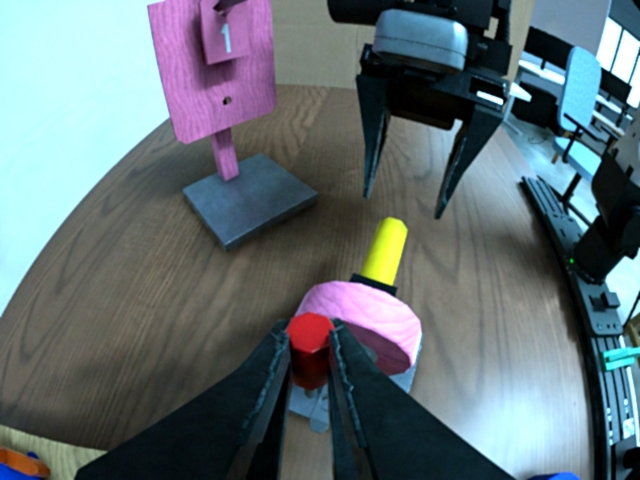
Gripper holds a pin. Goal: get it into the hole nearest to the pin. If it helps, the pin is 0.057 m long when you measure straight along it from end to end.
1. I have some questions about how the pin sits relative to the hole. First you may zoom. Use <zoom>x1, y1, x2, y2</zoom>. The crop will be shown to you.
<zoom>250, 350, 350, 450</zoom>
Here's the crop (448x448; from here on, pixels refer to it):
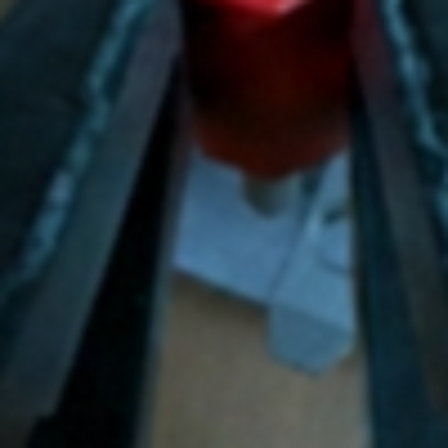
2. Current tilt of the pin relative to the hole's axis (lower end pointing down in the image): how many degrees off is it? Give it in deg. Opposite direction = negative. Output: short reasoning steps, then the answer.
Lower end at (269, 210)
30 mm back along its center line: (270, 87)
If it were straight, that would be at (266, 148)
The difference has a component of 62.9 px up in the image
At about 11.24 px/mm, that's 62.9 / 11.24 = 5.6 mm
Its back end leans asin(5.6 / 30) = 11° that way, so its lower end points down in the image
Answer: 11
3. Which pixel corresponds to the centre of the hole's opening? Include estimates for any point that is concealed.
(350, 235)
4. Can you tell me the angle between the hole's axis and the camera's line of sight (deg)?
9°
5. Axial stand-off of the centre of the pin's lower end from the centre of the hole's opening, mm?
Hard to tell when looking along the axis: about 5 to 20 mm. A side view would settle it.
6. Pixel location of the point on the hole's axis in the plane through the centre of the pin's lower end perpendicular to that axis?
(354, 224)
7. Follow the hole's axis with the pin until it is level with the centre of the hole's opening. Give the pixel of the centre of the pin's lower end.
(270, 221)
